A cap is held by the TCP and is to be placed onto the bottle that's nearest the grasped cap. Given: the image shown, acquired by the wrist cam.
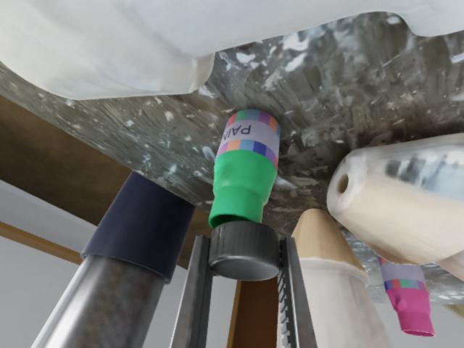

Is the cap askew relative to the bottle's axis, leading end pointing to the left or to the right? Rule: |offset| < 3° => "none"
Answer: Left
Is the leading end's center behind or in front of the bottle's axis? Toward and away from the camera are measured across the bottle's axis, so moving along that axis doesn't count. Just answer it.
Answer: Behind
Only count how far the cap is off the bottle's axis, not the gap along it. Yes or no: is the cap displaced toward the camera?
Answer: No
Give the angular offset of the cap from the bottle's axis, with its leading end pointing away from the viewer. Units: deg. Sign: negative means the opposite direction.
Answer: 1.2
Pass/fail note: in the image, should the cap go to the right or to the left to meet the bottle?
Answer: To the left
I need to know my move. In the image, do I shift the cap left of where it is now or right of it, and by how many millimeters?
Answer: Left of it, 7 mm
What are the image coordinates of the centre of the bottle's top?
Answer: (234, 226)
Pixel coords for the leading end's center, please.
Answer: (245, 236)
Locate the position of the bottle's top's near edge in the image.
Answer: (235, 213)
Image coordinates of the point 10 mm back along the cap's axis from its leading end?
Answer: (244, 255)
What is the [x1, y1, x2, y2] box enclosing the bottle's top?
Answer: [208, 212, 260, 238]
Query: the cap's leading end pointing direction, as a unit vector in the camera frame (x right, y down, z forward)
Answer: [0.07, -0.76, 0.64]
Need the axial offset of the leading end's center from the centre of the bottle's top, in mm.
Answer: 3
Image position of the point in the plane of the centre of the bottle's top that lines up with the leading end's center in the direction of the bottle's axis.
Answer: (245, 231)
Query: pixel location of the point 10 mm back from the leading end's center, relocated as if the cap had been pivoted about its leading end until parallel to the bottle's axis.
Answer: (242, 255)
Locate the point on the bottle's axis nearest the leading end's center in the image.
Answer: (233, 231)
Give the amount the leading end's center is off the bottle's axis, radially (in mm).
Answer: 8
